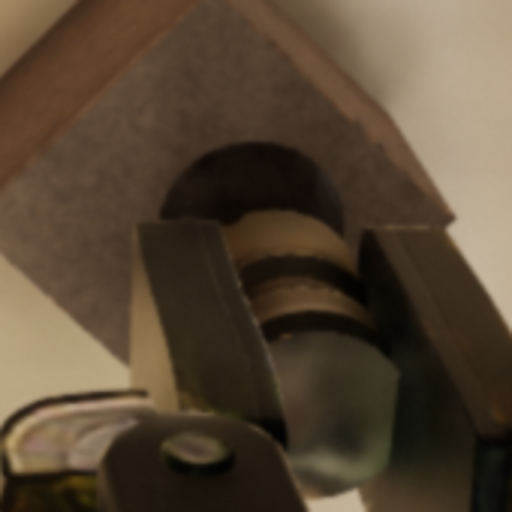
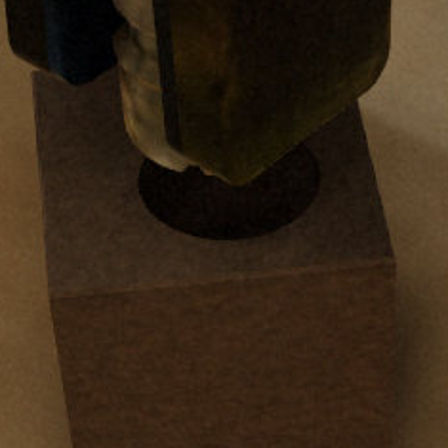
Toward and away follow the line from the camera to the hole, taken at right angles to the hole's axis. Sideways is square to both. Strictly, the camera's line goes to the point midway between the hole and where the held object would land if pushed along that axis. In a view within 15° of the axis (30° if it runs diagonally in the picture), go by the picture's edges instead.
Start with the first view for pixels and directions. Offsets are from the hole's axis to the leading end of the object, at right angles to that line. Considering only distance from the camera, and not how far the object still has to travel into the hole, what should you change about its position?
Move it closer to the camera
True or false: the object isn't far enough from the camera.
False
